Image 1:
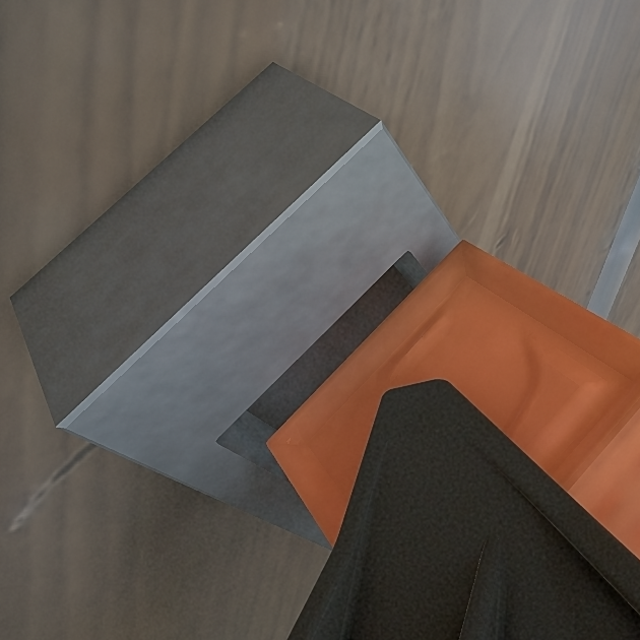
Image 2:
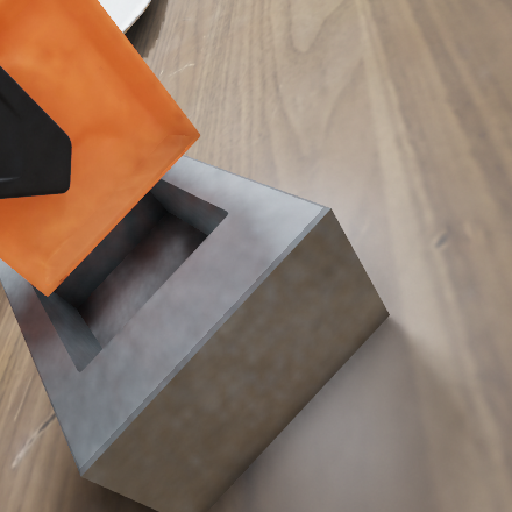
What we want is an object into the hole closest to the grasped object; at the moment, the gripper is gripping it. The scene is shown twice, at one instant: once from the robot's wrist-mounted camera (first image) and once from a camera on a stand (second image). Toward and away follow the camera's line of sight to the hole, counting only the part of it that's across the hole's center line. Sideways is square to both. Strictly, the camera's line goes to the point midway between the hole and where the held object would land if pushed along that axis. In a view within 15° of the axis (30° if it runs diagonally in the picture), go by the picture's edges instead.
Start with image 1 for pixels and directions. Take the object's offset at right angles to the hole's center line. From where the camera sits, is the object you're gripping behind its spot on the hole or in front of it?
In front
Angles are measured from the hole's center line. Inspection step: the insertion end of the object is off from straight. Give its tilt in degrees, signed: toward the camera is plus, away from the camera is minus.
-6°
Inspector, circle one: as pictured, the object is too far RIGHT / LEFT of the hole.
Right
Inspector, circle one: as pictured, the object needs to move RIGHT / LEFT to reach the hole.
Left
